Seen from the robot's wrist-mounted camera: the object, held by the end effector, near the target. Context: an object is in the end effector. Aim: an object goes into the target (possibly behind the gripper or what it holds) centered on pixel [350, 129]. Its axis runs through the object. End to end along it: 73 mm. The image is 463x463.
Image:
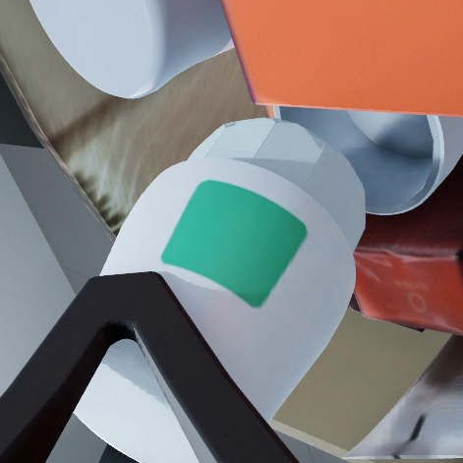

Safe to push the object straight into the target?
No. Tilt the object's rear end 14 degrees up in the image and 12 degrees away from the camera, pivoting on its leading end. Move the object 1 mm up in the image and 3 mm towards the camera. Then slide it straight in.
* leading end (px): (276, 194)
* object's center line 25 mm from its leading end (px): (236, 262)
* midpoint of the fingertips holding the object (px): (140, 350)
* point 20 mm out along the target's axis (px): (300, 170)
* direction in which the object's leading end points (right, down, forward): [0.47, -0.73, 0.49]
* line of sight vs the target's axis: 49 degrees
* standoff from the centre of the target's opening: 28 mm
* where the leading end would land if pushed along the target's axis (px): (346, 136)
